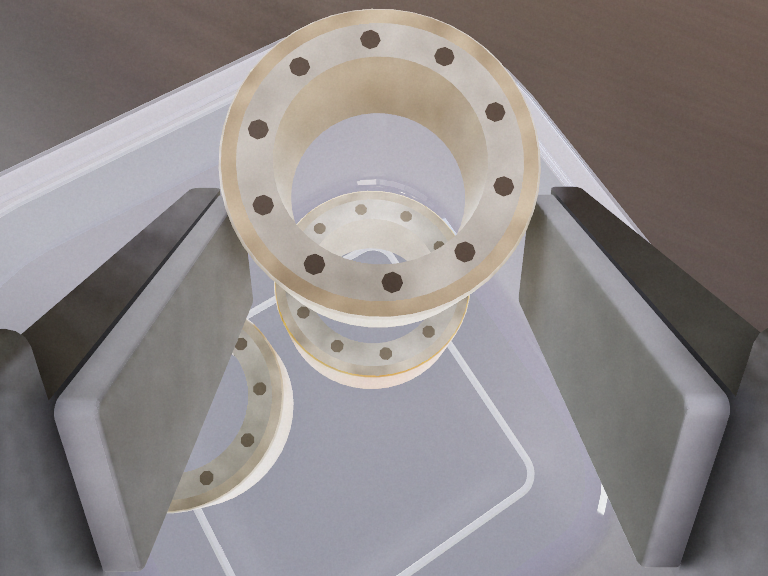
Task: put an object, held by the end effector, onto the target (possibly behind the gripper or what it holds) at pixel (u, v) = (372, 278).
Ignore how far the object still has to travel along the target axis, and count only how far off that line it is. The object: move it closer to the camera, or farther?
Closer

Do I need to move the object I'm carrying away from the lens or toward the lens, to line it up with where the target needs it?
I need to move it toward the lens.

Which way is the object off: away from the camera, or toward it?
away

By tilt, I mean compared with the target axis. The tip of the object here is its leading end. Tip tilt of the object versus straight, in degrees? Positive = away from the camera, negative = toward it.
+10°
